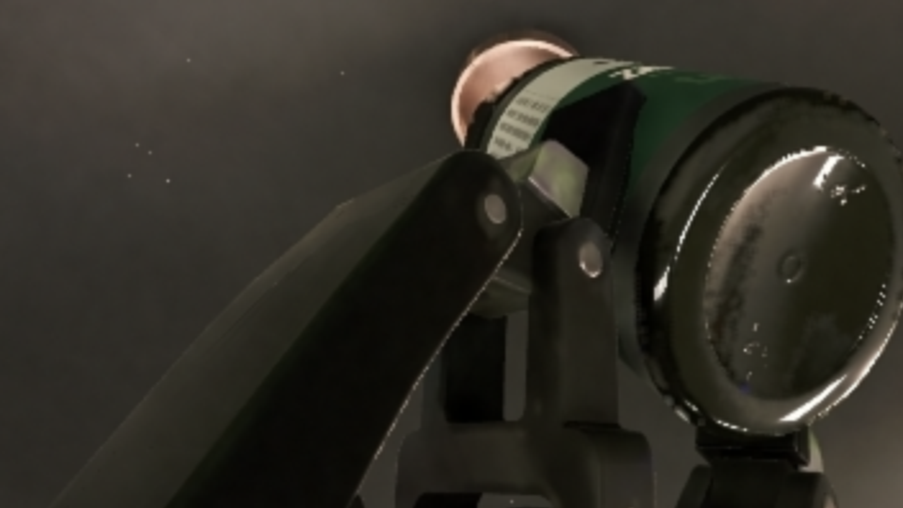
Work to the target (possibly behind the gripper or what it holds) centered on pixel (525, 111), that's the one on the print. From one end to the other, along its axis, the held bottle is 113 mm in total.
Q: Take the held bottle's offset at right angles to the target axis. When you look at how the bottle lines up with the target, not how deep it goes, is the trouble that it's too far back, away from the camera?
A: Yes

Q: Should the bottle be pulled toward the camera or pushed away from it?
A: pulled

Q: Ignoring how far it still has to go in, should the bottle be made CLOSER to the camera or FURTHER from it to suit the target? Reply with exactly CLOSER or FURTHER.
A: CLOSER

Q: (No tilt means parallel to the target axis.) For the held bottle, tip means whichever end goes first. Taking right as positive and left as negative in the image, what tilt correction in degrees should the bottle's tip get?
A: 23.4°

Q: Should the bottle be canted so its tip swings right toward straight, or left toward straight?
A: Right

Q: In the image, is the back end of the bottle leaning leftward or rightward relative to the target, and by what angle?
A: Rightward, 23.4°

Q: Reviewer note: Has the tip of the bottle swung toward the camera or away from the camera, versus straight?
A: The tip has swung 9.8° away from the camera.

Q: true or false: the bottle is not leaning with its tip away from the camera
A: false

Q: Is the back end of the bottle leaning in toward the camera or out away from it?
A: toward
